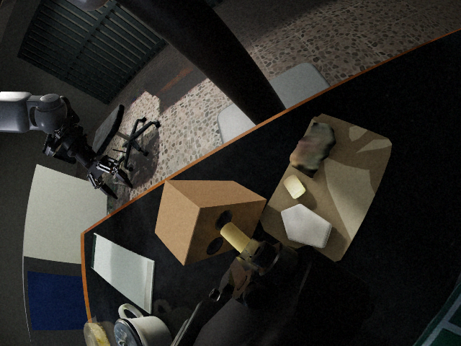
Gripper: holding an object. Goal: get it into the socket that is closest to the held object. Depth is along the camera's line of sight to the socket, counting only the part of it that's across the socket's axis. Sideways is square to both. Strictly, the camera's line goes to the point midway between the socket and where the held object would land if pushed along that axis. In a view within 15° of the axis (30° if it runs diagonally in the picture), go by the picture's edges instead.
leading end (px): (226, 228)
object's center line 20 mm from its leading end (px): (242, 243)
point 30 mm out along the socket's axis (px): (250, 239)
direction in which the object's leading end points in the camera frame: [-0.66, -0.48, 0.58]
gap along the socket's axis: 5 mm
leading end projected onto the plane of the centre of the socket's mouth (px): (222, 225)

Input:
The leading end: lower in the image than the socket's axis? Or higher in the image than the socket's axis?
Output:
lower

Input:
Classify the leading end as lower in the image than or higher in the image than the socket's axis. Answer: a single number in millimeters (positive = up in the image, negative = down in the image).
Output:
-4

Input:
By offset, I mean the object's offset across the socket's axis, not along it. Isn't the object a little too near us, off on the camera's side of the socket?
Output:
No

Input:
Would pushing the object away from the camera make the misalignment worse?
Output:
Yes

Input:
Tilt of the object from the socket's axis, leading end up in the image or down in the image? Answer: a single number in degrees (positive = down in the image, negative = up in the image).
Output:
-5.9
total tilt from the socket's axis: 7.1°
